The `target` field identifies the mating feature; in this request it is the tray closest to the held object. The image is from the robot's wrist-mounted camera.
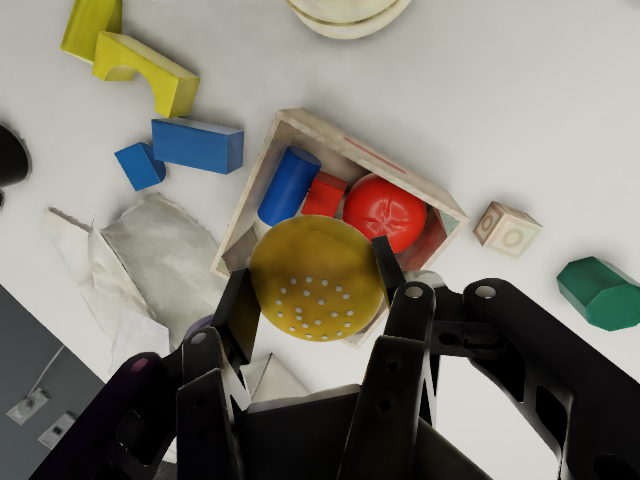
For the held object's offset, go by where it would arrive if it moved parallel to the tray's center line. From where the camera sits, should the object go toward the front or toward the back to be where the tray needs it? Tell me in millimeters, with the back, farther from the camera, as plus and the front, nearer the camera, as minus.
+13.7 mm
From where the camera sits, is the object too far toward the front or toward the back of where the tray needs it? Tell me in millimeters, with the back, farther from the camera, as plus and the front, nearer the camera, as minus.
-13.7 mm
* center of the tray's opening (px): [324, 248]
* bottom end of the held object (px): [317, 275]
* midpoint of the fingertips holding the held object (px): [313, 265]
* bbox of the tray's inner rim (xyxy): [215, 117, 459, 345]
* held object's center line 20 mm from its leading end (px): [308, 298]
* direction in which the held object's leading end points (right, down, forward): [0.18, -0.42, 0.89]
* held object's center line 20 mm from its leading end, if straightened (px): [309, 298]
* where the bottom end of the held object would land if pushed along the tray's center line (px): [332, 231]
